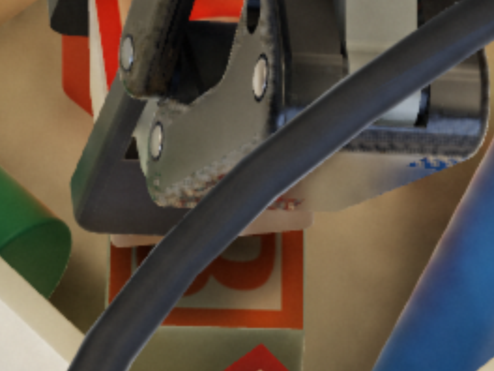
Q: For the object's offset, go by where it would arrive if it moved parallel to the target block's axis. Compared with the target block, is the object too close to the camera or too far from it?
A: Too far
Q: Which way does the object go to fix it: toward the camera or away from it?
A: Toward the camera, 11.6 mm.
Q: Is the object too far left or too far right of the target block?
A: left
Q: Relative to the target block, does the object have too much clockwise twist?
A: No.
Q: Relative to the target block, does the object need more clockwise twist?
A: Yes.
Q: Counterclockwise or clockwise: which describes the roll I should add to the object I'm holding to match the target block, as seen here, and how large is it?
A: Clockwise, 8°.
